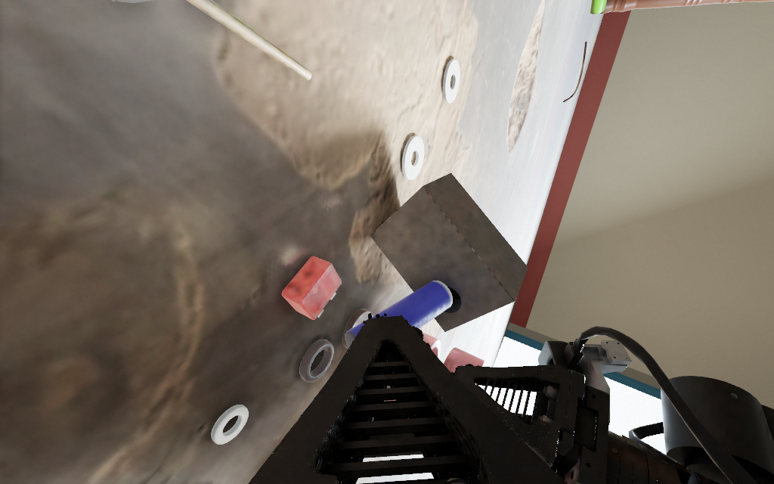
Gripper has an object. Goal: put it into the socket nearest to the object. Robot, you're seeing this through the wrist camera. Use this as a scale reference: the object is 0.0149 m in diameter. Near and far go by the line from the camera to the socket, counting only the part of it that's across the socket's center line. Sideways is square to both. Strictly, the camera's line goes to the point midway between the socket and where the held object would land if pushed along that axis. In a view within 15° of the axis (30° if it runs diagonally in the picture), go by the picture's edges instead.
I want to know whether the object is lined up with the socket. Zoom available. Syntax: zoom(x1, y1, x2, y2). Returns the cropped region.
zoom(390, 250, 490, 350)
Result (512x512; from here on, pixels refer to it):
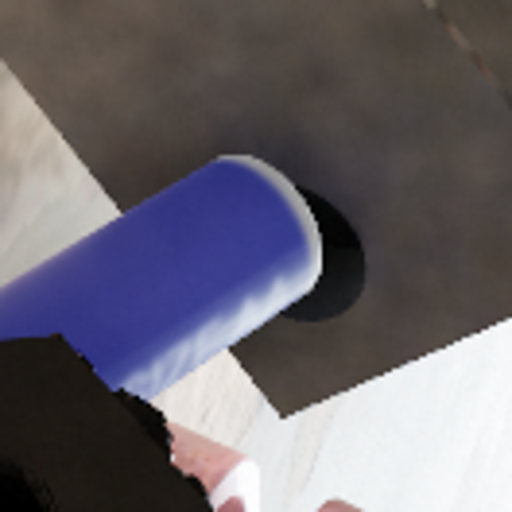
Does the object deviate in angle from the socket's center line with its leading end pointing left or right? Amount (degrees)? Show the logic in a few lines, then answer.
Leading end at (273, 217)
20 mm back along its center line: (124, 312)
If it were straight, that would be at (185, 329)
The difference has a component of 60.8 px left
At about 11.74 px/mm, that's 60.8 / 11.74 = 5.2 mm
Its rear end leans asin(5.2 / 20) = 15° that way, so its leading end points right
Answer: 15° right
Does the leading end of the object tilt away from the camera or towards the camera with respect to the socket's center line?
towards
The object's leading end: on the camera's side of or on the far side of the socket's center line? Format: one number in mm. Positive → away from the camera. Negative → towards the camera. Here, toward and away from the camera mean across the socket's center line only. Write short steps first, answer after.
Leading end at (273, 217), socket at (288, 252)
Gap along the axis ≈ 2.4 mm
Pushed straight in, it lands at (282, 205)
Its miss has a component of 33.4 px towards the camera
Scale that way ≈ 8.03 px/mm
Offset = 33.4 / 8.03 = 4.2 mm
Answer: -4.2
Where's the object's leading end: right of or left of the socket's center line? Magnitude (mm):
3.1 mm left
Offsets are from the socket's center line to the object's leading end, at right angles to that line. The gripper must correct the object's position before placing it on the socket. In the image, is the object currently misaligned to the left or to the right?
To the left
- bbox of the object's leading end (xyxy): [221, 151, 329, 281]
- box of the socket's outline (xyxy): [215, 181, 366, 321]
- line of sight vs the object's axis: 52°
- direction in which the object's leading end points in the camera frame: [0.77, -0.33, 0.55]
